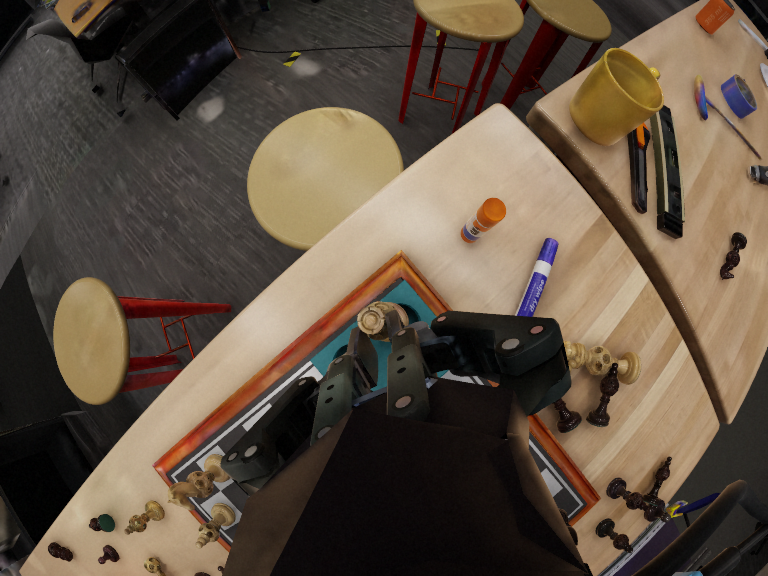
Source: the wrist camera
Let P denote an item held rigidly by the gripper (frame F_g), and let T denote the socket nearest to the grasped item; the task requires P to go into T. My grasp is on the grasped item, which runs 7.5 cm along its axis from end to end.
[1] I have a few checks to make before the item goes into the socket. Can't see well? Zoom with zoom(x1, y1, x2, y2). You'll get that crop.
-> zoom(340, 250, 470, 380)
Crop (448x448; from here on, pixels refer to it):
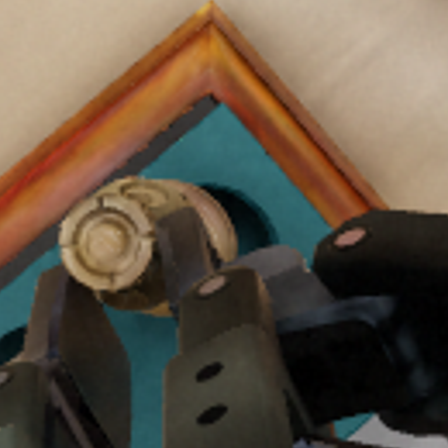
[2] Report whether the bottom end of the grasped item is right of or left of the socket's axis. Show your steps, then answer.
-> Leading end at [169, 248], socket at [209, 255]
Gap along the axis ≈ 7.6 mm
Pushed straight in, it lands at [168, 247]
Its miss has a component of 40.8 px left
Scale that way ≈ 4.38 px/mm
Offset = 40.8 / 4.38 = 9.3 mm
Answer: Left
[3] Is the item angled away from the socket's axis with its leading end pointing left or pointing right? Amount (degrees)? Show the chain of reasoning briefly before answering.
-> Leading end at [169, 248]
50 mm back along its center line: [130, 241]
If it were straight, that would be at [174, 251]
The difference has a component of 43.9 px left
At about 5.61 px/mm, that's 43.9 / 5.61 = 7.8 mm
Its tail end leans asin(7.8 / 50) = 9° that way, so its leading end points right
Answer: Right, 9°
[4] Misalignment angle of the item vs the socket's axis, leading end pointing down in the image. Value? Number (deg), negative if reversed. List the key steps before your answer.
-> Leading end at [169, 248]
50 mm back along its center line: [130, 241]
If it were straight, that would be at [174, 251]
The difference has a component of 9.7 px up in the image
At about 5.6 px/mm, that's 9.7 / 5.6 = 1.7 mm
Its tail end leans asin(1.7 / 50) = 2° that way, so its leading end points down in the image
Answer: +2
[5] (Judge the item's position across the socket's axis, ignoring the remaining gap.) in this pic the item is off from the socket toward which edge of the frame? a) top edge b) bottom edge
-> a
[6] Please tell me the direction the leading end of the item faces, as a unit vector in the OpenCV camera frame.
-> [0.15, 0.12, 0.98]
